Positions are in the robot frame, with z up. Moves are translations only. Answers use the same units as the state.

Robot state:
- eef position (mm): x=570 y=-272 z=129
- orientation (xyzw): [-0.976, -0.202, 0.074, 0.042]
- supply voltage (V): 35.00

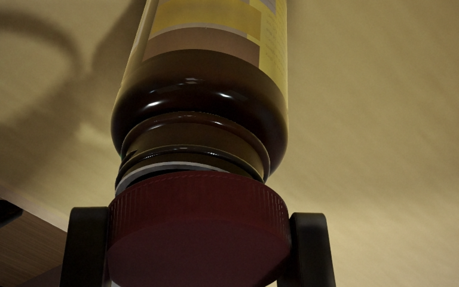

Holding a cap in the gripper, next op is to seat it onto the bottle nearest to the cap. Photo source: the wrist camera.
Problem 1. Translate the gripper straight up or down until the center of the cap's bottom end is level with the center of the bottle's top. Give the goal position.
x=570 y=-272 z=125
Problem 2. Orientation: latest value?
[-0.976, -0.202, 0.074, 0.042]
